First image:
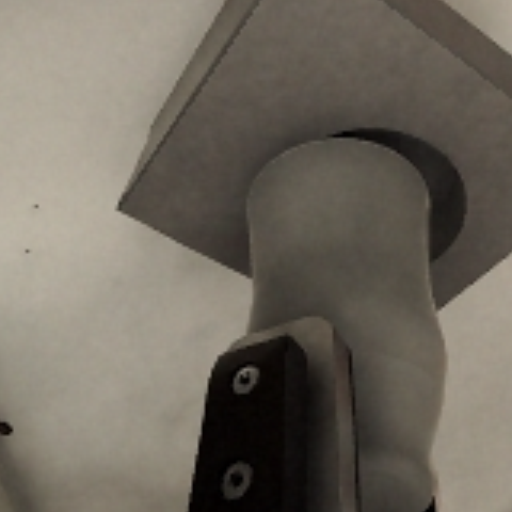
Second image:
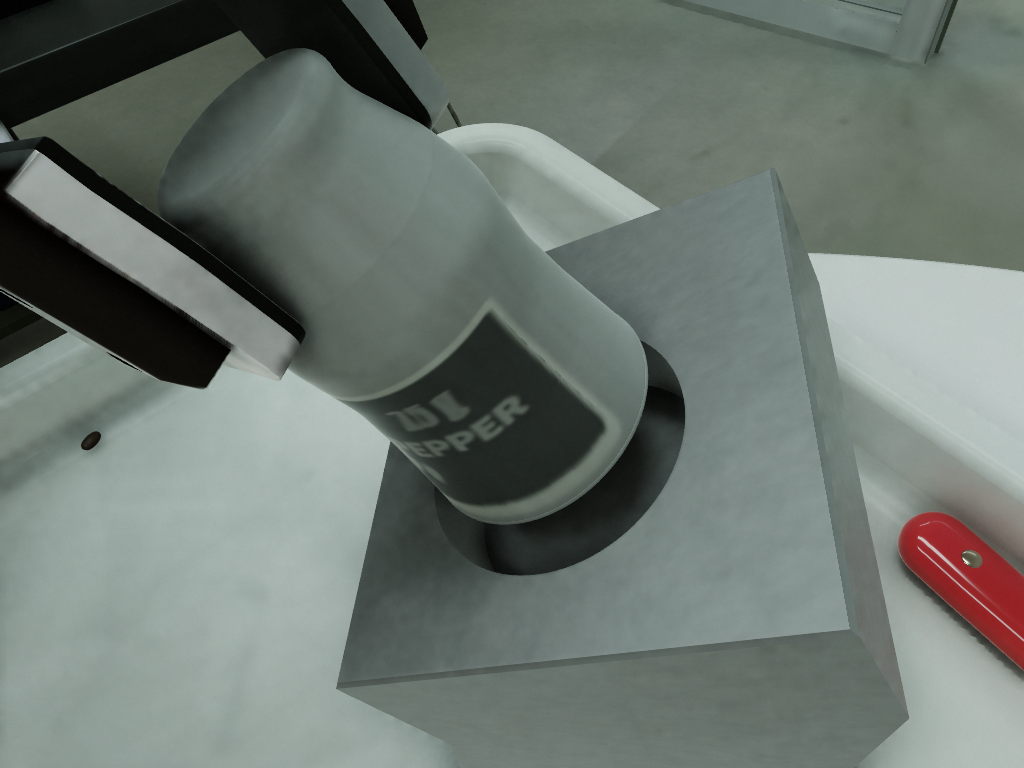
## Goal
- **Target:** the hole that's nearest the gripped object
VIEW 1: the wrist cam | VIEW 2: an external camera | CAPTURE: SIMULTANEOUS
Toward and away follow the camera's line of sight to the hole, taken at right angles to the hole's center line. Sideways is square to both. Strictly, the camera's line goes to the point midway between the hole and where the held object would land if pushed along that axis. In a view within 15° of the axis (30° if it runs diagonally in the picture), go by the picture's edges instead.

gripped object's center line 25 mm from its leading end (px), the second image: (450, 330)

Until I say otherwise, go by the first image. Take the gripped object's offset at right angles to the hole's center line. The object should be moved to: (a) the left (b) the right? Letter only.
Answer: b

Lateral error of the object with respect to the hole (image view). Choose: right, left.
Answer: Left
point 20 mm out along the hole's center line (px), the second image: (491, 377)
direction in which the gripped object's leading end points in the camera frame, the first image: [0.01, -0.66, 0.75]
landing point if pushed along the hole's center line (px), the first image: (338, 206)
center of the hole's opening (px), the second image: (550, 442)
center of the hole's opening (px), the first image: (367, 213)

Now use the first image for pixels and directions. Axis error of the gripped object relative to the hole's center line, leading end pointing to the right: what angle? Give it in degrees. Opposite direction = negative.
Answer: -1
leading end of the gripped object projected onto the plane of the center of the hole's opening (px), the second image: (539, 413)

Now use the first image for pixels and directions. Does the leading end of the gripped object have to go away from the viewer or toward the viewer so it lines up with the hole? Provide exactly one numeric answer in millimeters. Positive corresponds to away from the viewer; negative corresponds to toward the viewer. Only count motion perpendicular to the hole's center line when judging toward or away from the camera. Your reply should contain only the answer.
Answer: 2.3

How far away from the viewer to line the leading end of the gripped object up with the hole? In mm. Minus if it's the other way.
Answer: 2.3
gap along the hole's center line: 2.3 mm
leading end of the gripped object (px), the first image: (338, 212)
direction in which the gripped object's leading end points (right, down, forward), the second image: [0.54, 0.51, 0.67]

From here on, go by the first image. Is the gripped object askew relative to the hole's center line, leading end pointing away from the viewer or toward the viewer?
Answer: toward

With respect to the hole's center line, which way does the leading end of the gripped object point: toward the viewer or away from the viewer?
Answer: toward
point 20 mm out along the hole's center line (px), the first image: (371, 268)
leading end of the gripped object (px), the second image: (533, 407)
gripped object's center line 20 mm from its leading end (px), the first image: (340, 273)

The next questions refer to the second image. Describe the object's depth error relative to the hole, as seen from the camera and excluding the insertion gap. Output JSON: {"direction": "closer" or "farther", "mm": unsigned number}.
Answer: {"direction": "farther", "mm": 7.4}

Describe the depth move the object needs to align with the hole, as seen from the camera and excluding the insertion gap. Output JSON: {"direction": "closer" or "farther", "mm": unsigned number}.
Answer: {"direction": "closer", "mm": 7.4}
